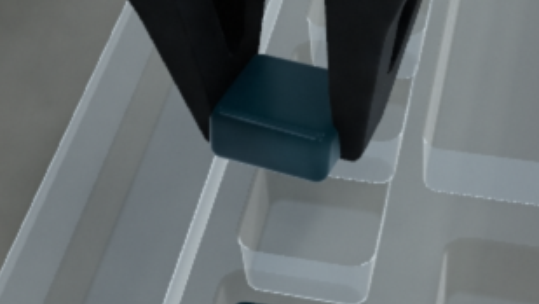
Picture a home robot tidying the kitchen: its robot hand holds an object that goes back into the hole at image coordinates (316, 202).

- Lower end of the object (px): (286, 140)
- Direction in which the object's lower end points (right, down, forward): [0.03, 0.77, 0.64]
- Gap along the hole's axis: 3.5 mm
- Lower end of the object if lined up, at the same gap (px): (316, 188)
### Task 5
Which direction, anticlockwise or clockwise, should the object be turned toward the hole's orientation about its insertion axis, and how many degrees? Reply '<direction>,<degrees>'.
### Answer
anticlockwise,9
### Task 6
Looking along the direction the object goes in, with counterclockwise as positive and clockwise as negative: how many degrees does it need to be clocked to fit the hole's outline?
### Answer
9°
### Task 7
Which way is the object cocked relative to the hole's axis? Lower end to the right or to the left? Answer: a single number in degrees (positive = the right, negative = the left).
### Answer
-4
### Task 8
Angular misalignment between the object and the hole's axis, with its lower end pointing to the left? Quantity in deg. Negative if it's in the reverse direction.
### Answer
4
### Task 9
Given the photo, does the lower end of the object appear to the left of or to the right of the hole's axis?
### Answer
Left
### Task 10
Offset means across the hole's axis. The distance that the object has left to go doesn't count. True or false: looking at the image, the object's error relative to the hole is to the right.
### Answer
False
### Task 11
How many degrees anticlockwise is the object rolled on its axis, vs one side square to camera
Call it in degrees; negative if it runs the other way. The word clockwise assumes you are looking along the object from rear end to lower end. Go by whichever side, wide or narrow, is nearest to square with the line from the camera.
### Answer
-19
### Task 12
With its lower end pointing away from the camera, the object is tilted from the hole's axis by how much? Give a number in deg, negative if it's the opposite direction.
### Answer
-10
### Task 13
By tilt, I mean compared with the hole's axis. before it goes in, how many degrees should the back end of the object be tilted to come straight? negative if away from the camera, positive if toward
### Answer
+10°
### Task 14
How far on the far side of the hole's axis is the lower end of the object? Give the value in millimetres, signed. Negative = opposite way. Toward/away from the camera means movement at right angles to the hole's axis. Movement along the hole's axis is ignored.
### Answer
10.8
